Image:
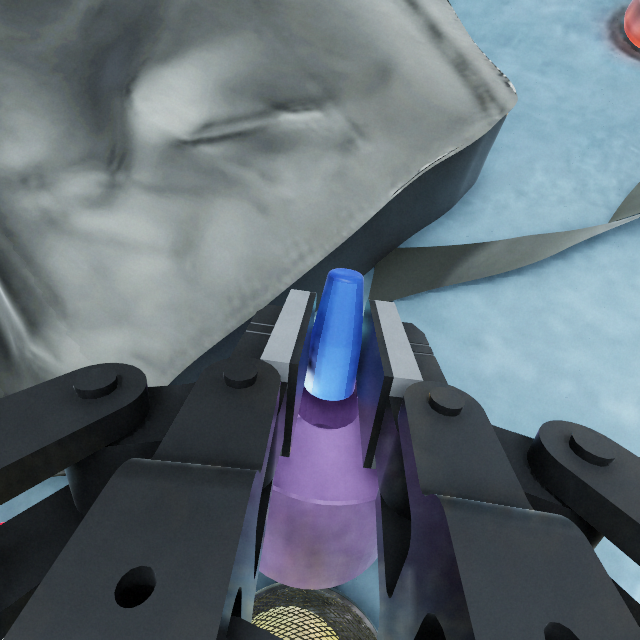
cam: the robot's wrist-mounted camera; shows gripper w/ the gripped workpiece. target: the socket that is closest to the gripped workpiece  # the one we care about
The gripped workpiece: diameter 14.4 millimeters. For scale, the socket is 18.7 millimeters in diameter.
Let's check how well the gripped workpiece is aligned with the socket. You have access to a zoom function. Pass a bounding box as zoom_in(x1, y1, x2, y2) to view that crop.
zoom_in(220, 250, 440, 470)
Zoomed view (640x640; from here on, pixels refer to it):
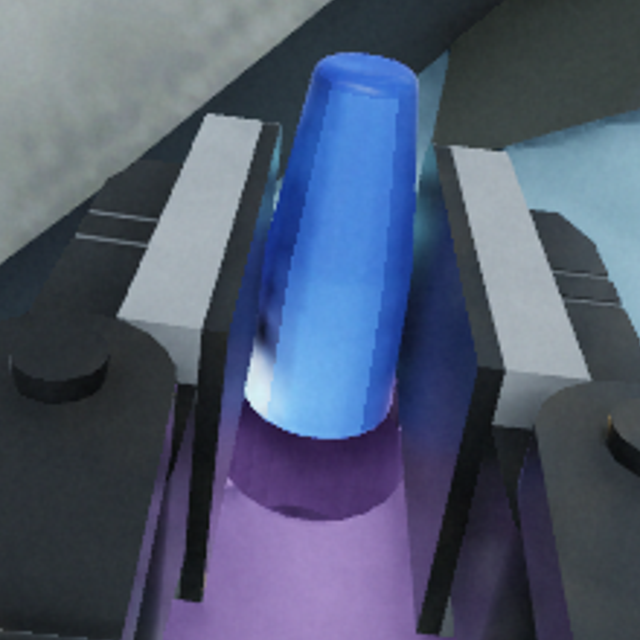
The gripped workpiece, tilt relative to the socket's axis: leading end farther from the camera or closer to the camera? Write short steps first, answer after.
Leading end at [317, 394]
30 mm back along its center line: [362, 105]
If it were straight, that would be at [364, 127]
The difference has a component of 24.2 px farther from the camera
At about 5.53 px/mm, that's 24.2 / 5.53 = 4.4 mm
Its tail end leans asin(4.4 / 30) = 8° that way, so its leading end points closer to the camera
Answer: closer
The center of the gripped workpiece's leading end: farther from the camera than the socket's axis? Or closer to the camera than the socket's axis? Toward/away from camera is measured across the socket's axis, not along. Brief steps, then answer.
Leading end at [317, 394], socket at [311, 443]
Gap along the axis ≈ 4.0 mm
Pushed straight in, it lands at [311, 424]
Its miss has a component of 19.3 px farther from the camera
Scale that way ≈ 7.36 px/mm
Offset = 19.3 / 7.36 = 2.6 mm
Answer: farther
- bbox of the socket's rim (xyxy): [214, 376, 405, 521]
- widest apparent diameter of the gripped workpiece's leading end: 148 px
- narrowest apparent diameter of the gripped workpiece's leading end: 86 px
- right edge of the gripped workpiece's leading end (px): [390, 407]
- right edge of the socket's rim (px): [406, 461]
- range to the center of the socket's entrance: 10.2 cm
